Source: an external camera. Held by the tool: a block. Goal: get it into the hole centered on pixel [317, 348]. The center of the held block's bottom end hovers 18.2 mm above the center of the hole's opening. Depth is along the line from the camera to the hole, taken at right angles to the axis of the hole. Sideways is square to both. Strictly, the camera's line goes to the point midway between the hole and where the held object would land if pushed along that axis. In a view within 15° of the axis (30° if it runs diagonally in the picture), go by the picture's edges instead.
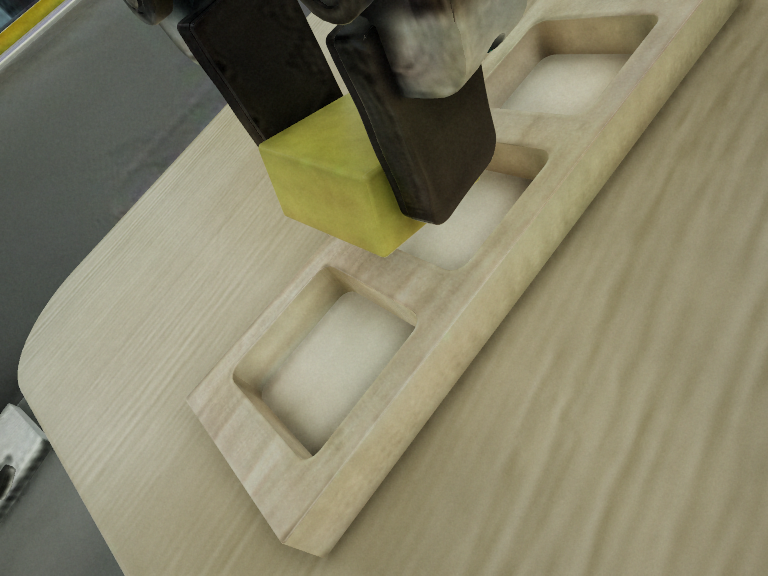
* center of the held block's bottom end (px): (380, 199)
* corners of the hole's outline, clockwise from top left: (326, 261), (426, 317), (305, 467), (226, 374)
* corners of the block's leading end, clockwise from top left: (283, 217), (377, 153), (482, 179), (385, 261)
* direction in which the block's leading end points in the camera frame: [0.20, 0.74, 0.65]

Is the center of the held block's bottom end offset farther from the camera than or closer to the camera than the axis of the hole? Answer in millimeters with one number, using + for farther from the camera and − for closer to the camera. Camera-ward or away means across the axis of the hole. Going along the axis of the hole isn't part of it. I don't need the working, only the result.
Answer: 2.2

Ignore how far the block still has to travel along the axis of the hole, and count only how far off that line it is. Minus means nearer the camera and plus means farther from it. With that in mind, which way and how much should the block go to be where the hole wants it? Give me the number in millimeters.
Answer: -2.2 mm

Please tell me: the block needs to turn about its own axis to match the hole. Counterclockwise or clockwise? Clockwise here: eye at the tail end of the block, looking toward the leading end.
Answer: clockwise

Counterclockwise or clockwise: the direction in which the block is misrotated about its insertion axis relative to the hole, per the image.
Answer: counterclockwise

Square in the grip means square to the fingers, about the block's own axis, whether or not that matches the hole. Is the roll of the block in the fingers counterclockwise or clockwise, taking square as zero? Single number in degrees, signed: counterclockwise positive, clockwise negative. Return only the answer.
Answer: -1

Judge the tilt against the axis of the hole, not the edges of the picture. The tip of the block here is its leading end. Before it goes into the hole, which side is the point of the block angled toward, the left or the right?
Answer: It's angled toward the left.

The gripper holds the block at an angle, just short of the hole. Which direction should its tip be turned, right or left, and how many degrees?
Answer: Right, 18 degrees
